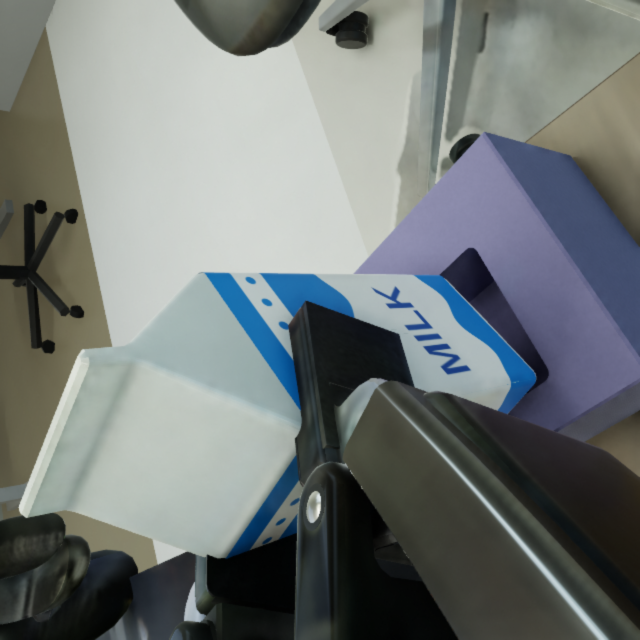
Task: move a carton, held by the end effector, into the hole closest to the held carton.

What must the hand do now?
Tilt the carton's tail end 3° away from the camera, pivoting on its leading end. Roll it 13° clockwise, as seen from its tail end. Shift the carton 6.2 mm up in the image and 0.9 mm away from the camera. Then guide it straight in.
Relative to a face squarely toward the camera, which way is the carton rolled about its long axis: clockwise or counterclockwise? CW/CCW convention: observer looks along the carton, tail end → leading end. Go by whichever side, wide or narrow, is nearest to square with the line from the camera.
Counterclockwise
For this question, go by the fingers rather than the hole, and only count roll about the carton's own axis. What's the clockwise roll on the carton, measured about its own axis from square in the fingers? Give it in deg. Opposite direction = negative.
-4
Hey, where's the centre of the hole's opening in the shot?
[457, 350]
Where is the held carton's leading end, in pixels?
[450, 373]
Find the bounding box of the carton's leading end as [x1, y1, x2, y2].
[374, 274, 544, 473]
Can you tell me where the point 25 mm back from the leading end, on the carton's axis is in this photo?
[390, 384]
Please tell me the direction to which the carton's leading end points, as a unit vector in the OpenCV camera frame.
[0.71, -0.04, 0.70]
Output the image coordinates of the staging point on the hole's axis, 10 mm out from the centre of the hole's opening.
[434, 352]
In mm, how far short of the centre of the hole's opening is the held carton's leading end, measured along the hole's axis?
5.5 mm
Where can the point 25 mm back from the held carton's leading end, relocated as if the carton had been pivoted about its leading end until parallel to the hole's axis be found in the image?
[385, 381]
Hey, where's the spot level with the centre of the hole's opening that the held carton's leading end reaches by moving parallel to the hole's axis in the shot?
[462, 372]
